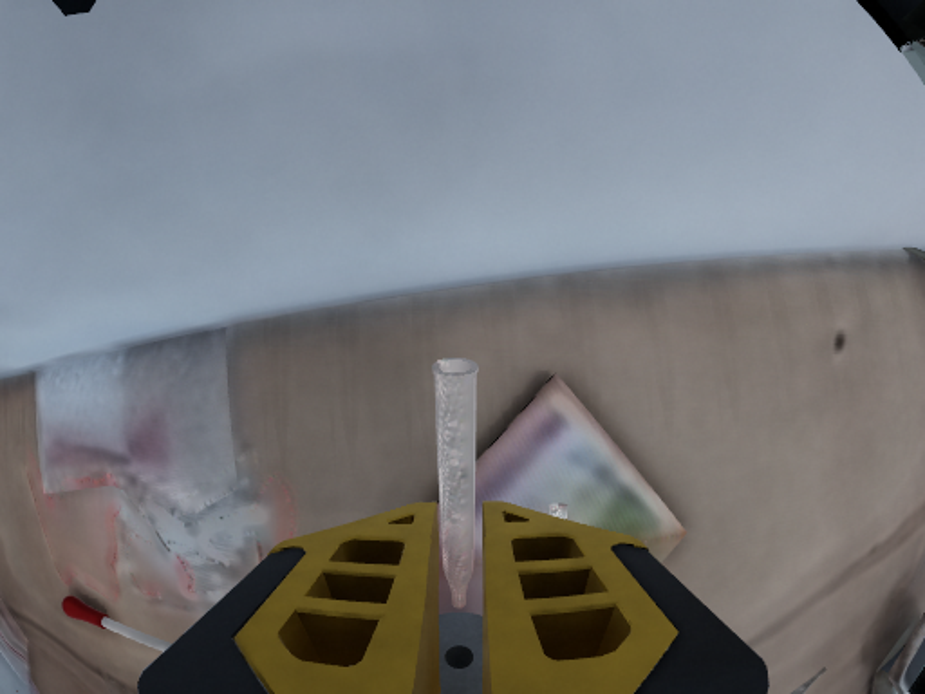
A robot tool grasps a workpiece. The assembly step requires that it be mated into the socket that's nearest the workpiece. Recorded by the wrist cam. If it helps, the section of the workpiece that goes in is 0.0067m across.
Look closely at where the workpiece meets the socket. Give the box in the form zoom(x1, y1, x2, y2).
zoom(340, 440, 580, 680)
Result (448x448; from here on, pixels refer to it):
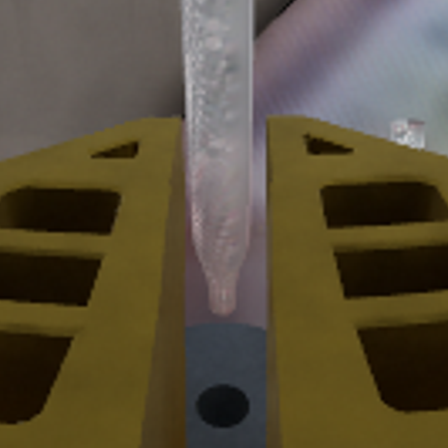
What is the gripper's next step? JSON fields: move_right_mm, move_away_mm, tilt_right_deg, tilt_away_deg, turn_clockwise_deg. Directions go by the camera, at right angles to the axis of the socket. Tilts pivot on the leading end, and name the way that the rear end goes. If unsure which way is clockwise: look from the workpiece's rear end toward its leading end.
{"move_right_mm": -0.2, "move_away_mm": 2.2, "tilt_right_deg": 0, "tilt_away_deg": 0, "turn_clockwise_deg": 0}
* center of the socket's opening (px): [222, 405]
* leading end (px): [222, 304]
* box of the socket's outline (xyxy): [196, 384, 249, 427]
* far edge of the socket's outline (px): [222, 384]
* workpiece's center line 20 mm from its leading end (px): [221, 205]
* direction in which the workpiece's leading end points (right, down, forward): [0.00, 0.94, 0.35]
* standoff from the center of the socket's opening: 34 mm
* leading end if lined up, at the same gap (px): [220, 291]
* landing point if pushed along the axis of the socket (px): [224, 417]
